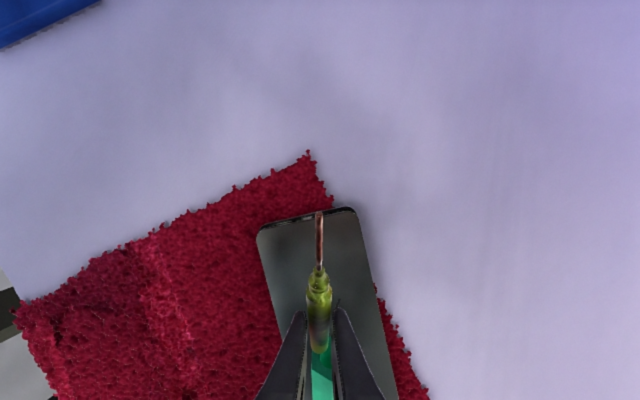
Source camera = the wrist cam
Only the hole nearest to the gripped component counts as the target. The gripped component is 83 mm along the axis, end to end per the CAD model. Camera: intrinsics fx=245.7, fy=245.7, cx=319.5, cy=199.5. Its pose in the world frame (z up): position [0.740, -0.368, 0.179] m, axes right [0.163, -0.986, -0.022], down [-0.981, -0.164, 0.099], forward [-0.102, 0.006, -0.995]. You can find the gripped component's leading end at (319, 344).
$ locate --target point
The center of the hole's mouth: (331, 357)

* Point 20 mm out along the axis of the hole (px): (331, 328)
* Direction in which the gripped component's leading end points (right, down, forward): [0.00, 0.76, 0.65]
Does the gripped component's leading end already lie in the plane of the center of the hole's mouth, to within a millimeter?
No
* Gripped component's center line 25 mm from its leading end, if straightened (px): (318, 306)
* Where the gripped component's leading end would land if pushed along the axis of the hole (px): (319, 352)
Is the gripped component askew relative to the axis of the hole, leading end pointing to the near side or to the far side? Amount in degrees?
13.9° to the far side
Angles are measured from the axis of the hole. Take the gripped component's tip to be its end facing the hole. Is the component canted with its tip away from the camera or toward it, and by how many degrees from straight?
Tip away from the camera, 13.9°
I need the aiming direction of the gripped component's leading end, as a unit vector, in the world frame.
[-0.81, -0.12, -0.57]
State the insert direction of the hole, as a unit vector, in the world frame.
[-0.92, -0.15, -0.36]
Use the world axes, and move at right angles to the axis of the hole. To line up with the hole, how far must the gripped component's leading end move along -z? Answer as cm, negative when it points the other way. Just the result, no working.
-0.2
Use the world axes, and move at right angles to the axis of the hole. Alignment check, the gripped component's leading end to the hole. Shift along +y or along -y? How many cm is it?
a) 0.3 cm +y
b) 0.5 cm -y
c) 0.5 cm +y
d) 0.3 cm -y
b
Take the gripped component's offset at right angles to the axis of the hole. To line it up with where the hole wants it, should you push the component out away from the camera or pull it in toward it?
Pull in
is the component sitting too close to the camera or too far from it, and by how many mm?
too far from the camera, 2 mm
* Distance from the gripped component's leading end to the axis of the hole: 0.6 cm
